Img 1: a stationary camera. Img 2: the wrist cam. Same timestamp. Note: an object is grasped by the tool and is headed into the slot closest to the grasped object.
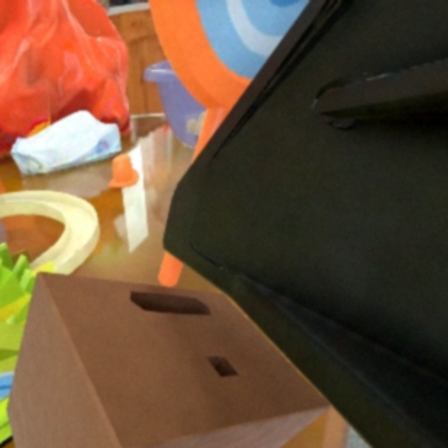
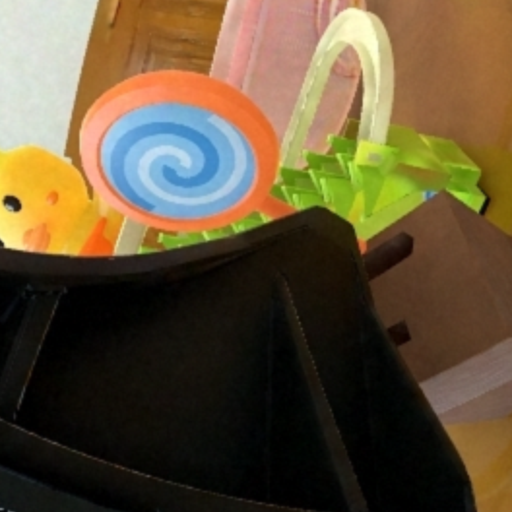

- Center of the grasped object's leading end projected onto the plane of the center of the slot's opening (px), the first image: (161, 293)
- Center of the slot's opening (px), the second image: (375, 262)
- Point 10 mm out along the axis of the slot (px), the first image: (193, 266)
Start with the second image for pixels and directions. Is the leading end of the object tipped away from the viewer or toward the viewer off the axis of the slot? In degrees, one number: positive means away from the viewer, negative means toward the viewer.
-10
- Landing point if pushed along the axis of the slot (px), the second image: (368, 251)
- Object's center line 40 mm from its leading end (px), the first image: (236, 59)
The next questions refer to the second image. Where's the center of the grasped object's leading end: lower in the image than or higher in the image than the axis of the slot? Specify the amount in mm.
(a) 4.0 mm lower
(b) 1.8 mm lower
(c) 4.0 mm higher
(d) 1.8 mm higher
d
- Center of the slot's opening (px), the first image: (172, 303)
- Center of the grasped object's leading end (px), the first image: (165, 285)
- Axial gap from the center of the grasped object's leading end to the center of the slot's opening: 2.3 mm
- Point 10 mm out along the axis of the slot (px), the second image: (351, 252)
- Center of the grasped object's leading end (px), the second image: (363, 249)
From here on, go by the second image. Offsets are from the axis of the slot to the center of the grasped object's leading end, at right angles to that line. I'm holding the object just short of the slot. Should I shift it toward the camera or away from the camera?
I should shift it toward the camera.
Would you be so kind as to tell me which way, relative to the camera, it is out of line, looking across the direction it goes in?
Away from the camera
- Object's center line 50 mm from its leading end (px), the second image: (195, 168)
